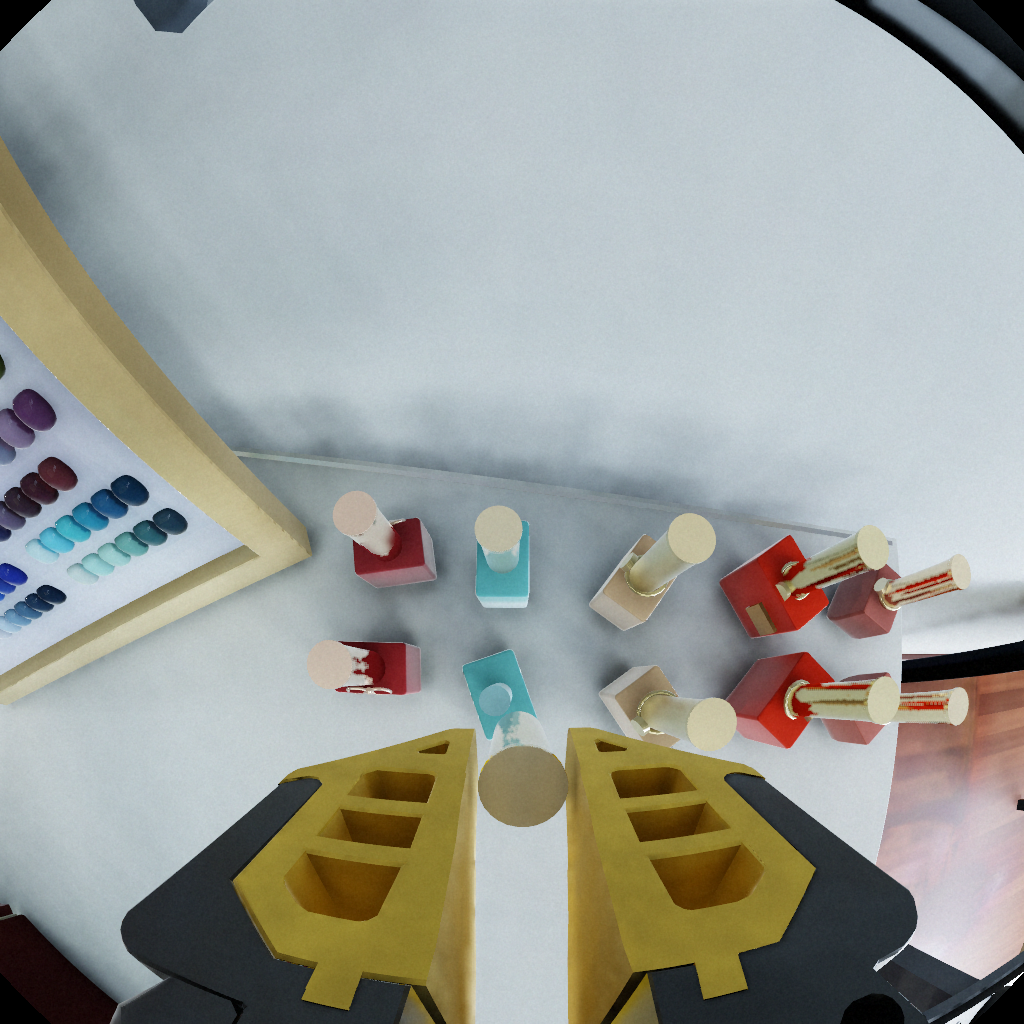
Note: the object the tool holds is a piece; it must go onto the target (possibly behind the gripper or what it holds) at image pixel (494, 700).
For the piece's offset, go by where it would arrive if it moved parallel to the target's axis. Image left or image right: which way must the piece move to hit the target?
Image left

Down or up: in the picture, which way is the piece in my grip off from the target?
down

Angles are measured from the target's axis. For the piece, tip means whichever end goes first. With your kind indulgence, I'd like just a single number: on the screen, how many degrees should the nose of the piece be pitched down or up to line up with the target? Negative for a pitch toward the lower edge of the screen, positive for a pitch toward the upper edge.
-4°

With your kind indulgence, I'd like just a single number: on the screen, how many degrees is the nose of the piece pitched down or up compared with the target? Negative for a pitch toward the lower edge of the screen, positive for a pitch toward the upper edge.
+4°
